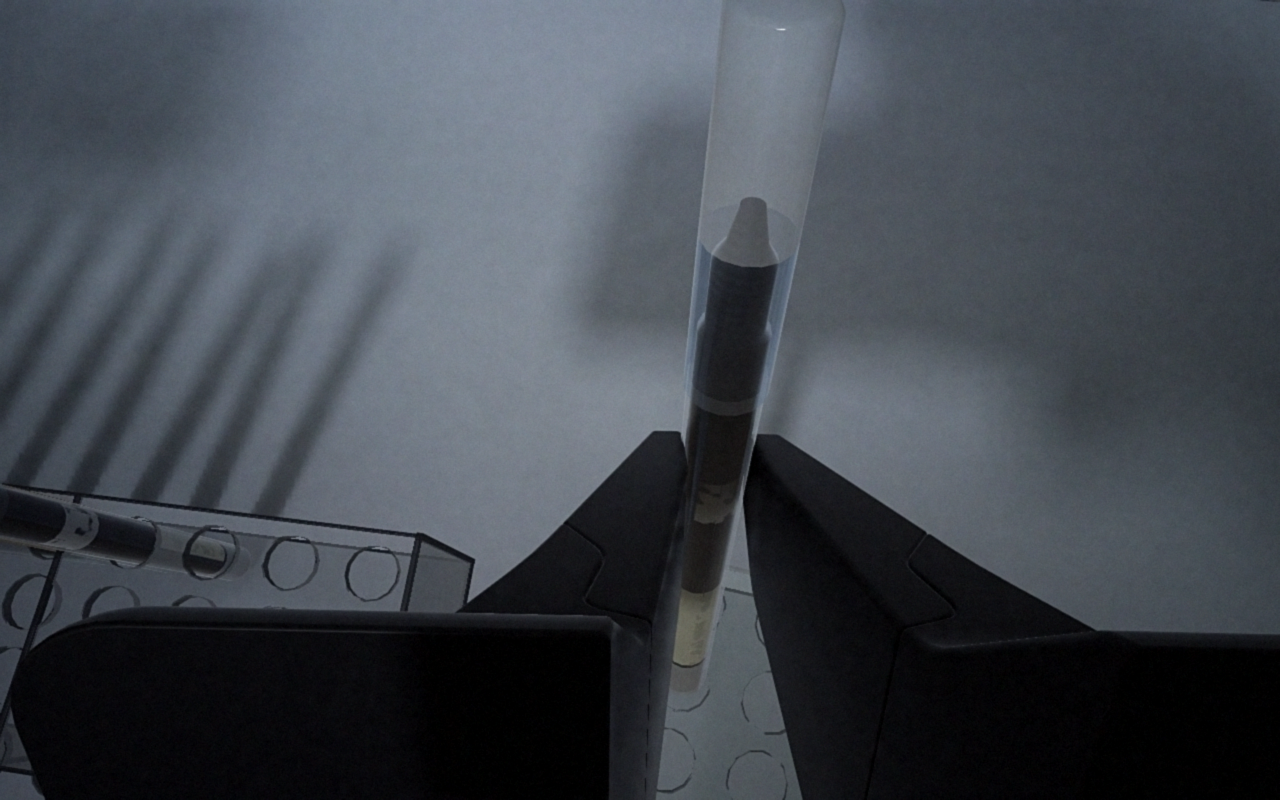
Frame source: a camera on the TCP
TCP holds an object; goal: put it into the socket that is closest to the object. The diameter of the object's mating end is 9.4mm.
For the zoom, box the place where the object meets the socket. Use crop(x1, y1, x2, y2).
crop(550, 590, 760, 800)
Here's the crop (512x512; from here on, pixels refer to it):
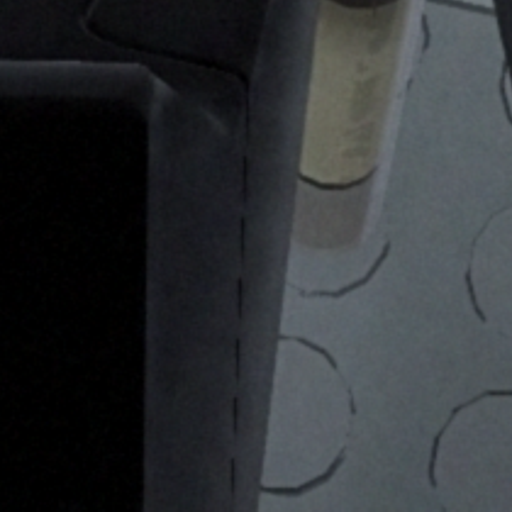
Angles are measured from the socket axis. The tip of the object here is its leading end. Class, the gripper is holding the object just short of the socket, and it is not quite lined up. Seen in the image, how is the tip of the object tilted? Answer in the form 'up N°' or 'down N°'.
down 23°
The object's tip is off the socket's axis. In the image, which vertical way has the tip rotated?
Down
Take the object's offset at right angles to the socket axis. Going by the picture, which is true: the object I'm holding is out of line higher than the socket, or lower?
higher
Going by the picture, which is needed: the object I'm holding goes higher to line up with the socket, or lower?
lower
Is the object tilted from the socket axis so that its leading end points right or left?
left
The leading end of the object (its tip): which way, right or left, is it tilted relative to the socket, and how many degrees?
Left, 5°
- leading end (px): [323, 199]
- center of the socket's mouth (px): [319, 220]
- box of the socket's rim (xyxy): [251, 148, 388, 293]
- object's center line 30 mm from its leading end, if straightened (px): [313, 203]
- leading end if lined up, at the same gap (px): [317, 221]
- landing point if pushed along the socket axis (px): [324, 199]
